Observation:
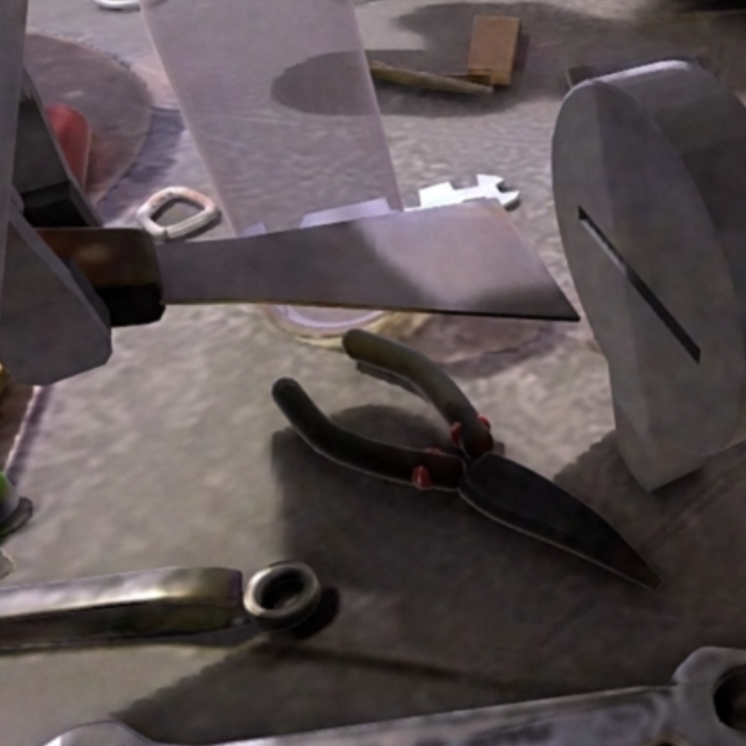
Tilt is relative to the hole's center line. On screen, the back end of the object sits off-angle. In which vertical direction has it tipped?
Up
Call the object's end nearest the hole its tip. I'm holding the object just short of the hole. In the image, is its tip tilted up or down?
Down
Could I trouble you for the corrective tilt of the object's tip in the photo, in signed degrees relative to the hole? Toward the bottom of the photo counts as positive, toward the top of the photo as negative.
-13°
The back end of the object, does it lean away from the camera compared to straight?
No
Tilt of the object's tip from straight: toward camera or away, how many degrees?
Away, 8°
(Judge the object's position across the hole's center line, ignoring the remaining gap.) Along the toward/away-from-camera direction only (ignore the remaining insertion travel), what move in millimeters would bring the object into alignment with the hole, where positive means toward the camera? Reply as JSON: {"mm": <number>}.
{"mm": 21}
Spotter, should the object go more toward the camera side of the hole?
Yes
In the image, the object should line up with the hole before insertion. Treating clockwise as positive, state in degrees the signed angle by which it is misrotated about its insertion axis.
-3°
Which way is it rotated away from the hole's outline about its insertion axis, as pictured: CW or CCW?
CCW
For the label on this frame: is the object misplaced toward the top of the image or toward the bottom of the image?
Top
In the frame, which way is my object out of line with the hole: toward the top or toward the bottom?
top
